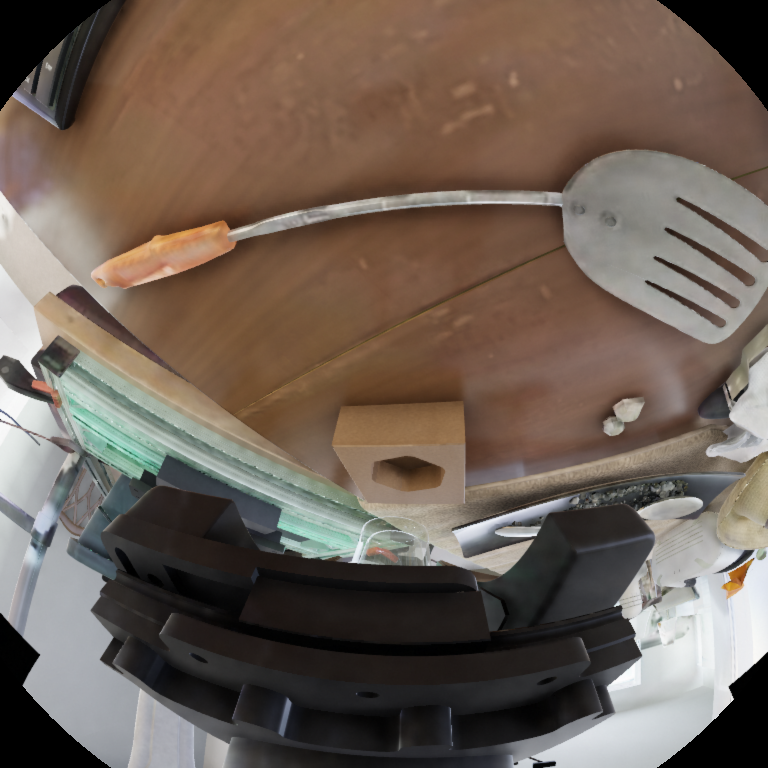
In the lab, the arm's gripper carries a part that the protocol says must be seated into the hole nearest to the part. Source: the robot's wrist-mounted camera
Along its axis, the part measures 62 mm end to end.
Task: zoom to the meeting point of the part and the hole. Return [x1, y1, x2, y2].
[340, 430, 500, 590]
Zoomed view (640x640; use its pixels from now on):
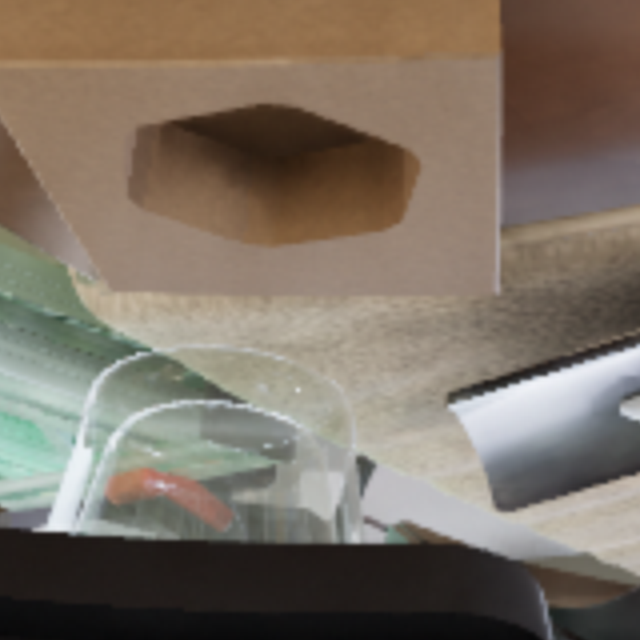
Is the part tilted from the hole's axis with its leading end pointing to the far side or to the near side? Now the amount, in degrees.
10° to the far side
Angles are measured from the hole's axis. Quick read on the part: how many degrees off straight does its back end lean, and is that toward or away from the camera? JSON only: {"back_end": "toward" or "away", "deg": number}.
{"back_end": "toward", "deg": 10}
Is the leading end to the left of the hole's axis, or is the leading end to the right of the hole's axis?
Left
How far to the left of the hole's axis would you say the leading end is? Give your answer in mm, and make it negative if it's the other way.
3.5
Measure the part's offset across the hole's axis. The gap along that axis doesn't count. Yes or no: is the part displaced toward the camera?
No
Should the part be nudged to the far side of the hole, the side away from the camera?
No
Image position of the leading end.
[221, 403]
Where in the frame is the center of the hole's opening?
[268, 183]
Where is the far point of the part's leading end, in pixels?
[217, 457]
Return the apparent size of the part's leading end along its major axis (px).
261
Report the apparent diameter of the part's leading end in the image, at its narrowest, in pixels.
116
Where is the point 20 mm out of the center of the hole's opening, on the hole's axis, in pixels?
[257, 310]
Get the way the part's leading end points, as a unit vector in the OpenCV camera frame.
[0.11, -0.60, 0.80]
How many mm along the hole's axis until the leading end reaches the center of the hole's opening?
32.8 mm
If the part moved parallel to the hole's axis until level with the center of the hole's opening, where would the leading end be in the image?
[243, 194]
